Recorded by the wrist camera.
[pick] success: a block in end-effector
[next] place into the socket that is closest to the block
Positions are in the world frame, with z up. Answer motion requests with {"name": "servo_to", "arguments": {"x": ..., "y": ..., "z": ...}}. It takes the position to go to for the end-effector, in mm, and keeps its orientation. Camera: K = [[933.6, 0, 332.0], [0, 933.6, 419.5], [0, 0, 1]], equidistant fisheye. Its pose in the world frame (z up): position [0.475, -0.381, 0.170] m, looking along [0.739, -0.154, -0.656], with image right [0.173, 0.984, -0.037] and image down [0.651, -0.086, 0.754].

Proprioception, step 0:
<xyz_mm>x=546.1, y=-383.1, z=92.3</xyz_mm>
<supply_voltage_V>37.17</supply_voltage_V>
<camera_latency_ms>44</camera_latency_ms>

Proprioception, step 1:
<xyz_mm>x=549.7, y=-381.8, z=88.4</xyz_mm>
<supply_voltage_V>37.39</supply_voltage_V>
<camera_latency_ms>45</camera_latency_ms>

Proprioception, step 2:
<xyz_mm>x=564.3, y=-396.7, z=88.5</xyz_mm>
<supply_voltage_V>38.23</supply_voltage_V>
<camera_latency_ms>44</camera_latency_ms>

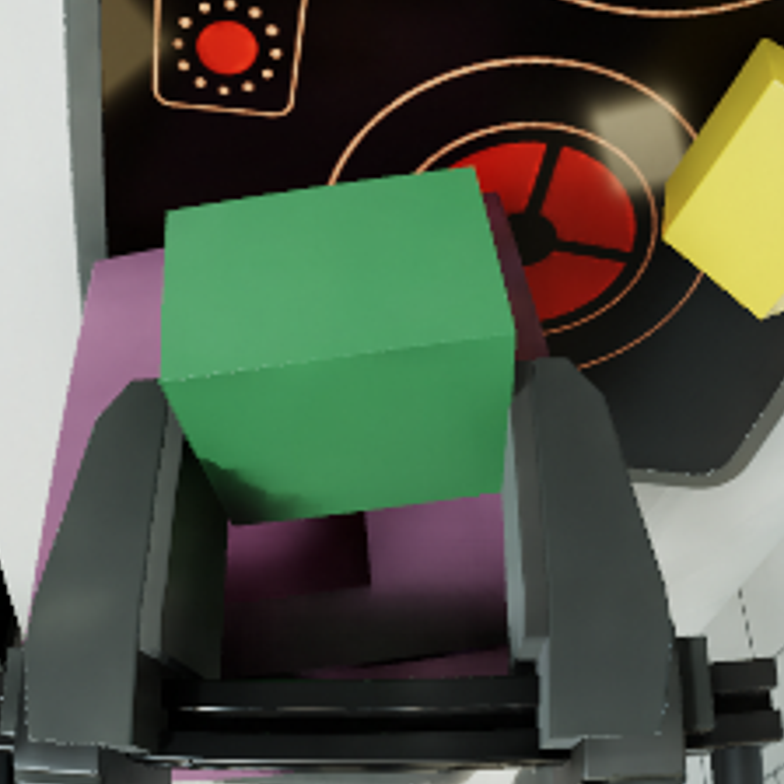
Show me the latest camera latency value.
44 ms
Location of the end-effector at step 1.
x=549.7, y=-381.8, z=88.4
